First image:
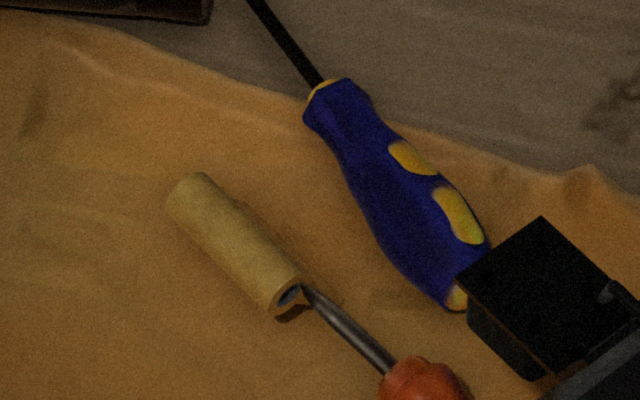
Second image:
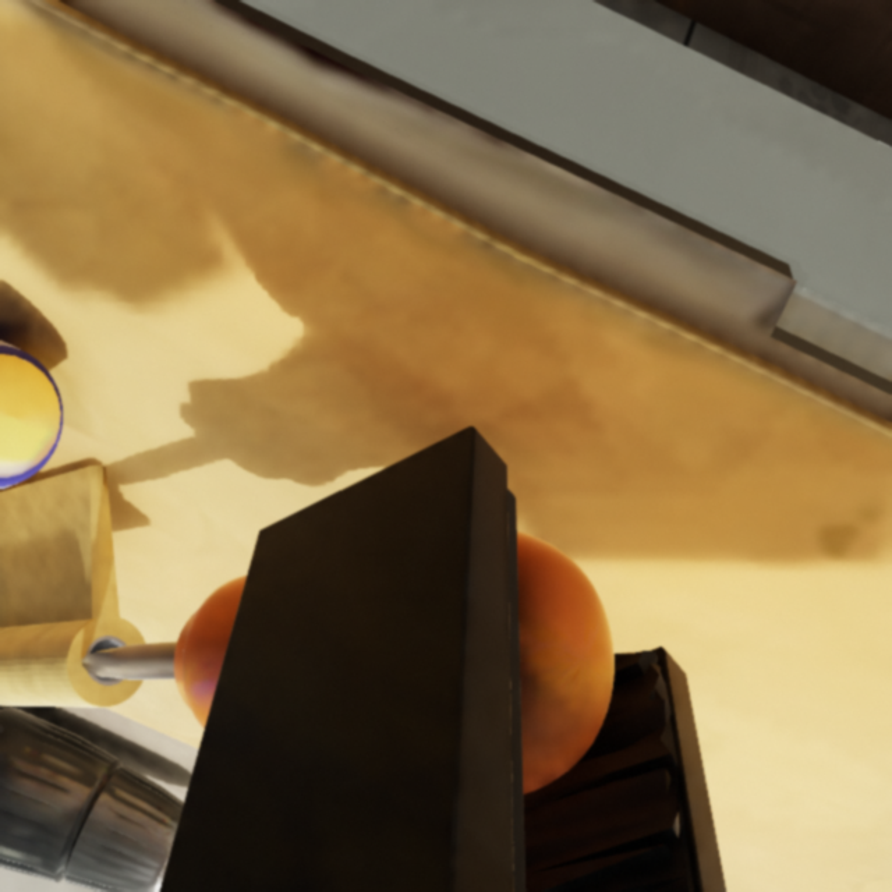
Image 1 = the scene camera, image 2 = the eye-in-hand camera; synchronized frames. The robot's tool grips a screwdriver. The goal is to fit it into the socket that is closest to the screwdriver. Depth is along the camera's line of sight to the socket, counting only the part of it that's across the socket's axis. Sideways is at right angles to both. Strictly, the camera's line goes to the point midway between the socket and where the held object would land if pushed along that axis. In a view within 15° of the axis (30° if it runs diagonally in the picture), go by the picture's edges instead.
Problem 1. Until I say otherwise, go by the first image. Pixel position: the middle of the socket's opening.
(288, 295)
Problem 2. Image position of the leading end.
(300, 282)
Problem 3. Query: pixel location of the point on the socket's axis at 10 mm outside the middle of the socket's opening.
(312, 318)
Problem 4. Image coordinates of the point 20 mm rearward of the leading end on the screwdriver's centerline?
(348, 329)
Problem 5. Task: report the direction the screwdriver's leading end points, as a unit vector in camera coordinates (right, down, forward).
[-0.65, -0.63, 0.42]
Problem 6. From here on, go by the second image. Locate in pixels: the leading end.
(83, 662)
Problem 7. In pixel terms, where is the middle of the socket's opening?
(108, 661)
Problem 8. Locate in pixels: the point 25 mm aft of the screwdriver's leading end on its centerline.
(165, 661)
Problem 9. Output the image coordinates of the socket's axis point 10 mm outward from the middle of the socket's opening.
(140, 660)
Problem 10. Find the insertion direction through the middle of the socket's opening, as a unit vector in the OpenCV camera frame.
[-0.74, 0.16, 0.65]
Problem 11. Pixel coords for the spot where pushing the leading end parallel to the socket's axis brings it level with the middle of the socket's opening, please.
(82, 662)
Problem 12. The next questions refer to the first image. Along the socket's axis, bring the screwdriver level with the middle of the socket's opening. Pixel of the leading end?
(300, 281)
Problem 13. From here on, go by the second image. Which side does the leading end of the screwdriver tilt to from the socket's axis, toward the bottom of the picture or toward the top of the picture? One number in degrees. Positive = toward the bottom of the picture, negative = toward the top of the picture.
-0.9
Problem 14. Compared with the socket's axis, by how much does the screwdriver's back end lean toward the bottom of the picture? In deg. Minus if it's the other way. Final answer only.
0.9
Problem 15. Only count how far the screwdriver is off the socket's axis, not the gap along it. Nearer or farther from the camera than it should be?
nearer
